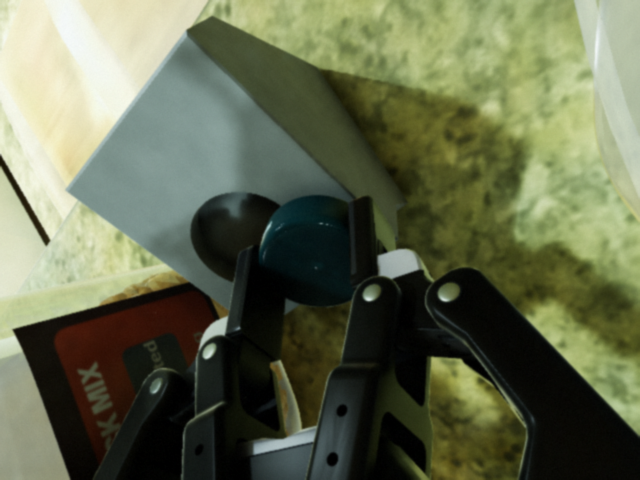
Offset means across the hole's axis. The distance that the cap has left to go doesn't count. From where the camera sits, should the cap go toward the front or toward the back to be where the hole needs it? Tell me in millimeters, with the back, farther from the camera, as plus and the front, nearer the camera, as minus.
+12 mm

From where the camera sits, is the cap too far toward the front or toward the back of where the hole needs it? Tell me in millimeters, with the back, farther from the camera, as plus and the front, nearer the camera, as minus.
-12 mm

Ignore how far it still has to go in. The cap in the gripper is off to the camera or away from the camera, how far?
To the camera, 12 mm.

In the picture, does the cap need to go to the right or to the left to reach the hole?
It needs to go to the left.

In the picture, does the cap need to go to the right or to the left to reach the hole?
It needs to go to the left.

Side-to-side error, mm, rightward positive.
26 mm
